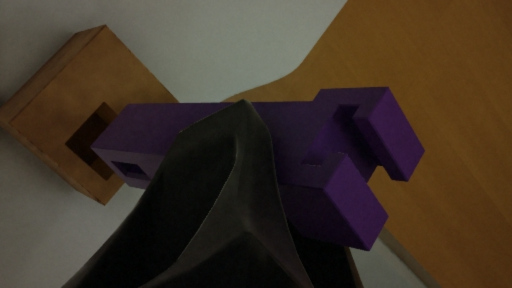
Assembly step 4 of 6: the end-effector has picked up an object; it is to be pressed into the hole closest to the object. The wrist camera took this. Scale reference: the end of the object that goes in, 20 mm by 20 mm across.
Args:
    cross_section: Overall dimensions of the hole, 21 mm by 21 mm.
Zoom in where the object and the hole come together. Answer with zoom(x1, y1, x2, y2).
zoom(30, 60, 180, 210)
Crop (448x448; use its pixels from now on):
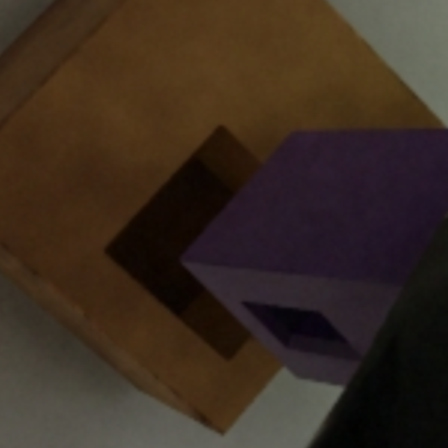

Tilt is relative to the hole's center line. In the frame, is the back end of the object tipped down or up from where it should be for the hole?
up

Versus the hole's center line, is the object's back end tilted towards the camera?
No

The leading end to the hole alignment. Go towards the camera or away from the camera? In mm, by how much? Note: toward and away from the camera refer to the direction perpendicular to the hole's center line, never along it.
0 mm
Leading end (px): (287, 253)
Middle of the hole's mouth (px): (224, 243)
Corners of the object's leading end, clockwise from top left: (285, 133), (390, 248), (288, 372), (174, 258)
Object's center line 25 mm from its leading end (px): (407, 264)
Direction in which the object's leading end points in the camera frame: [-0.66, -0.04, 0.75]
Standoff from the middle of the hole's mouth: 21 mm
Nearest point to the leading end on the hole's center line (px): (283, 258)
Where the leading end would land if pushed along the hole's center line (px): (227, 239)
